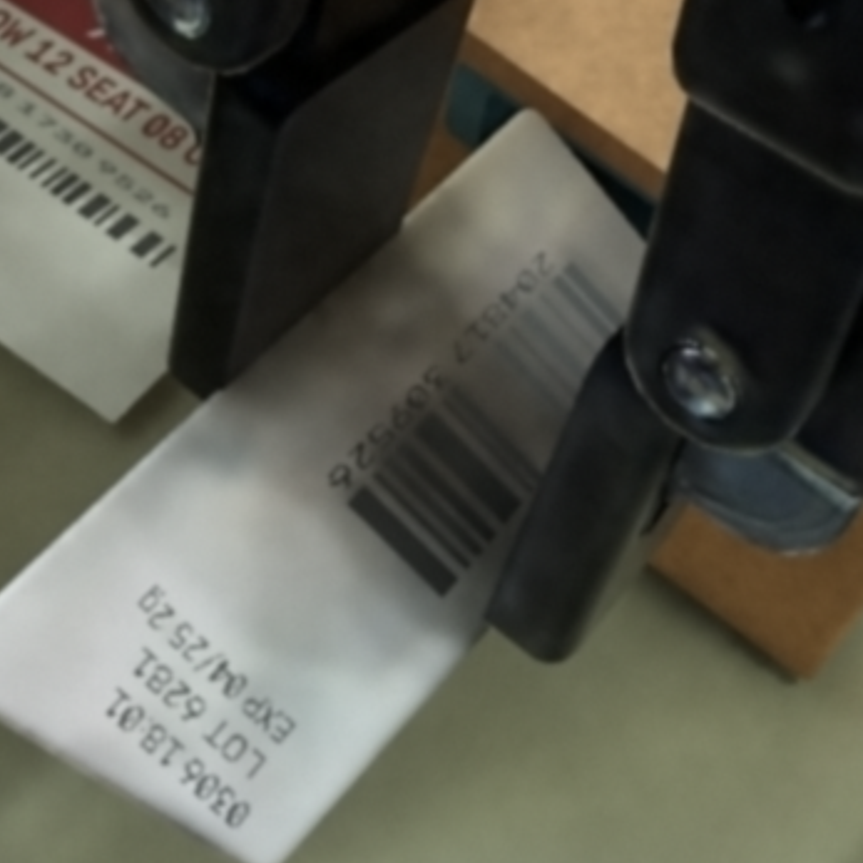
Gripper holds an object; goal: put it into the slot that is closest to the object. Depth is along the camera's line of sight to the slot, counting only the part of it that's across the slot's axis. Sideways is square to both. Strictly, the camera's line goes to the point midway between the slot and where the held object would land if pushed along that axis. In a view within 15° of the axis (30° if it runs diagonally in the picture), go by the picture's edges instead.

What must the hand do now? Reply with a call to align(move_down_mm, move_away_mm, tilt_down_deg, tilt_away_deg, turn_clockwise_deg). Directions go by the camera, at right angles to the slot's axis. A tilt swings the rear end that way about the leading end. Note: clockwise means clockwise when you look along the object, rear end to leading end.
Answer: align(-0.6, 0.3, -1, 1, -24)
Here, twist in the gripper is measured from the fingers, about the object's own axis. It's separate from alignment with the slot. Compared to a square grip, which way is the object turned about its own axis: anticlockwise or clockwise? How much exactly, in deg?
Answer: clockwise, 21°
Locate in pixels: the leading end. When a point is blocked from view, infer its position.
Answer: (631, 232)
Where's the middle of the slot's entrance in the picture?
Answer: (630, 224)
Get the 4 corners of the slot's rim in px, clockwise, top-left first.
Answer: (489, 86), (795, 309), (769, 360), (476, 145)
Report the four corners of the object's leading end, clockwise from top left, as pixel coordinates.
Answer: (520, 113), (533, 101), (739, 349), (723, 356)
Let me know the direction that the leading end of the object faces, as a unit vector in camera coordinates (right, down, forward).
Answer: [0.53, -0.61, 0.59]
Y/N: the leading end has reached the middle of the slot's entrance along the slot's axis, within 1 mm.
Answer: yes
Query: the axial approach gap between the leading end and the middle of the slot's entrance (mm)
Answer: 0.8 mm
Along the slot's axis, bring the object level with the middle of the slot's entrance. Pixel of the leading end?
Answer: (635, 228)
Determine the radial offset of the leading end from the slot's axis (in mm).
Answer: 0.7 mm
